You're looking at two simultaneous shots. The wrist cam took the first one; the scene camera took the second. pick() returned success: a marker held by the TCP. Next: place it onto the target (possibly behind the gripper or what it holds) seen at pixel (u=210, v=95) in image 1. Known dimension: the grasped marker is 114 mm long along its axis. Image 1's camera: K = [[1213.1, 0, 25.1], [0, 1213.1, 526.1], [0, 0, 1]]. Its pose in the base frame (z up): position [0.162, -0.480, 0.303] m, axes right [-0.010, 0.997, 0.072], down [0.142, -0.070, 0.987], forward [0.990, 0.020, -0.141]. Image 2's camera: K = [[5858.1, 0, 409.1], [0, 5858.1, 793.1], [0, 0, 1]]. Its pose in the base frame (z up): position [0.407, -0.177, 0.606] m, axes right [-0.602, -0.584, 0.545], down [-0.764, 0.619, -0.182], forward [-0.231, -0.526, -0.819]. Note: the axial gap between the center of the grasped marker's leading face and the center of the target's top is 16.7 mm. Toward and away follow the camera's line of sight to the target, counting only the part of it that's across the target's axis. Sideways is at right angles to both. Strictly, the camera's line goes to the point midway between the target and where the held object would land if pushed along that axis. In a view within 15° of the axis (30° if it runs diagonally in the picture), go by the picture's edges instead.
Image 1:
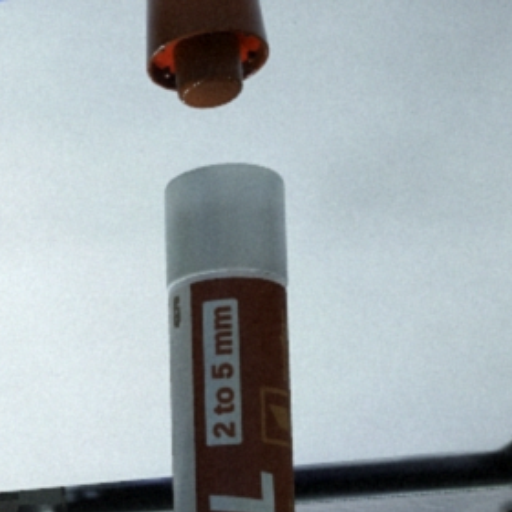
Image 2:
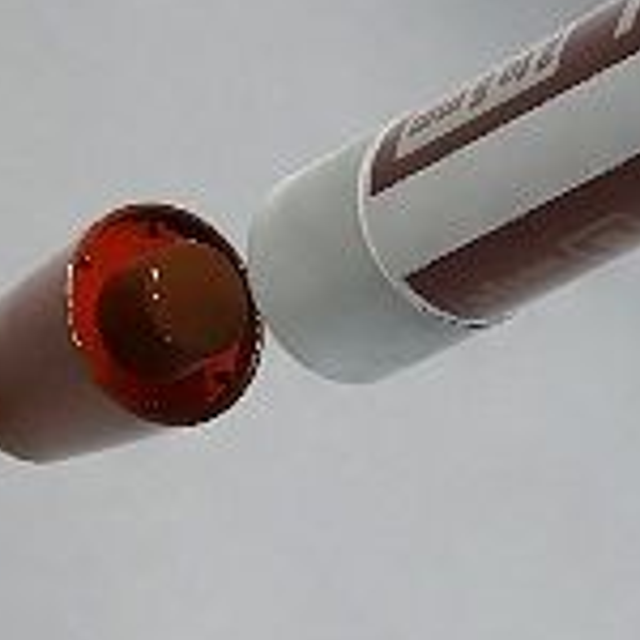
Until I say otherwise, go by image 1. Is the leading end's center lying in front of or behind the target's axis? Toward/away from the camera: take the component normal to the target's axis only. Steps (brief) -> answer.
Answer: Image 1: leading end at (223, 187), target at (210, 95)
Image 2: leading end at (337, 279), target at (199, 297)
Let g be the gap along the axis, d the offset away from image 1's camera, and s the offset to the right in image 1
s ≈ 0.6 mm
In image 1 it looks 13.3 mm out along the axis: 0.89 g + 0.45 d = 13.3
In image 2 it looks 3.5 mm across the axis (down is positive): -0.89 d + 0.45 s = 3.5
Solving: g = 16.8 mm, d = -3.6 mm
Answer: in front
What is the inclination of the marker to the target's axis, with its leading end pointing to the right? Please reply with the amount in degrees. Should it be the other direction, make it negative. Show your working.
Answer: Leading end at (223, 187)
30 mm back along its center line: (229, 382)
If it were straight, that would be at (243, 381)
The difference has a component of 13.6 px to the left
At about 6.95 px/mm, that's 13.6 / 6.95 = 2.0 mm
Its back end leans asin(2.0 / 30) = 4° that way, so its leading end points to the right
Answer: 4
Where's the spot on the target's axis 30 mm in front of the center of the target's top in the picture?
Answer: (229, 281)
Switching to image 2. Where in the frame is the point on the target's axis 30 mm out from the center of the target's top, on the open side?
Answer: (399, 199)
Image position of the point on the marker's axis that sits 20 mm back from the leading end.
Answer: (484, 201)
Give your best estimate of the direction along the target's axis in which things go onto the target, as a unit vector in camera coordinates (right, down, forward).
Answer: [-0.54, 0.18, 0.82]
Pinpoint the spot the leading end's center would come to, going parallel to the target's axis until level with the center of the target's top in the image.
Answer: (228, 330)
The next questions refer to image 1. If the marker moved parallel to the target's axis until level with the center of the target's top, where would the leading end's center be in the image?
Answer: (213, 83)
